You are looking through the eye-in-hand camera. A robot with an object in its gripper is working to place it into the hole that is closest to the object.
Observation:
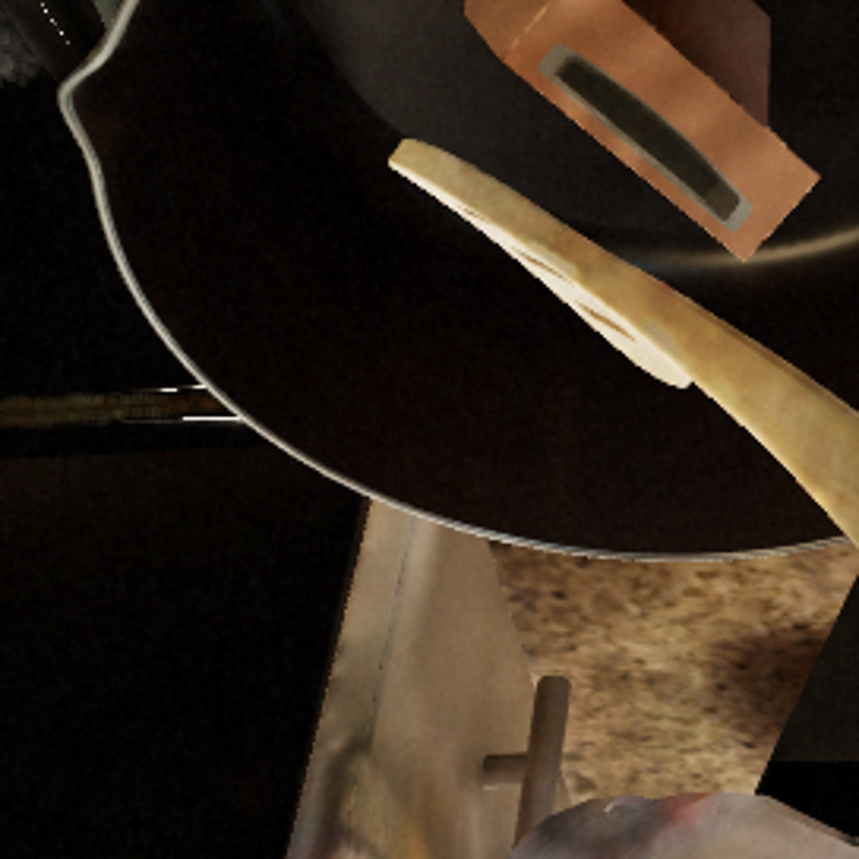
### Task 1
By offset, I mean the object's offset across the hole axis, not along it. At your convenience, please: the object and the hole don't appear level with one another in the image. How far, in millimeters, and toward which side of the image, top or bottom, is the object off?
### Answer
Toward the bottom, 14.0 mm
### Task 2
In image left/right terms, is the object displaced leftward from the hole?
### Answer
Yes
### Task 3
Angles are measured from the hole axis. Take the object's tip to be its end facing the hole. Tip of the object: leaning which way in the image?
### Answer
Right
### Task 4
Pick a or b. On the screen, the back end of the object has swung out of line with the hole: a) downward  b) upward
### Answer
b
